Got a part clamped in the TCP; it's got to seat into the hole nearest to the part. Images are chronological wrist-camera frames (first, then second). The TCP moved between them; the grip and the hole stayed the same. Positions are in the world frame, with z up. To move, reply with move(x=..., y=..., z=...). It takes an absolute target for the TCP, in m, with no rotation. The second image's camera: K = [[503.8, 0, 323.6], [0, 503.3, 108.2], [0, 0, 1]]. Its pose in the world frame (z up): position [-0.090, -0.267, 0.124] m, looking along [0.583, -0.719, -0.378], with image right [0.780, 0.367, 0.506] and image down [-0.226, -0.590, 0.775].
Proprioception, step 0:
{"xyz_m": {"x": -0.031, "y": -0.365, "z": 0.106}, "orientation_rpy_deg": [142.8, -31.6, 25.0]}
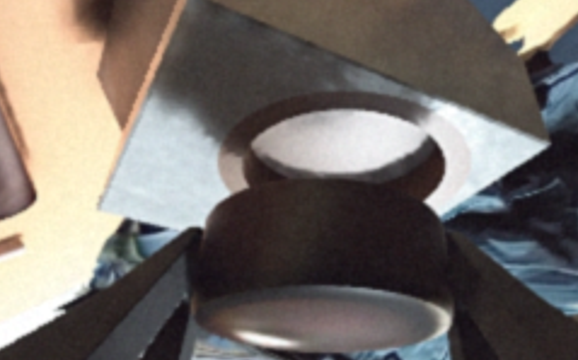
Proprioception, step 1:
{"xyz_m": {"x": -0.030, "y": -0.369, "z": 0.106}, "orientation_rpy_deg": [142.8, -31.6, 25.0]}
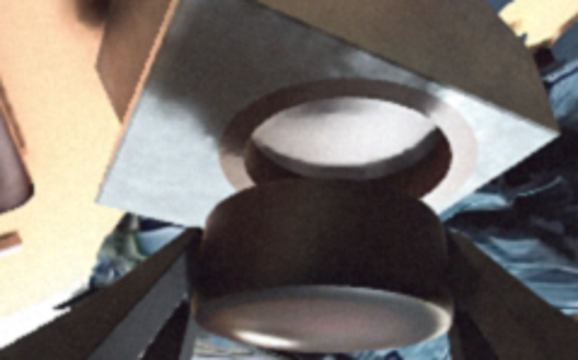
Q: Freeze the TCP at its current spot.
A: move(x=-0.030, y=-0.369, z=0.106)

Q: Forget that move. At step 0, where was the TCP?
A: {"x": -0.031, "y": -0.365, "z": 0.106}

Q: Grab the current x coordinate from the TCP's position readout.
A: -0.030 m
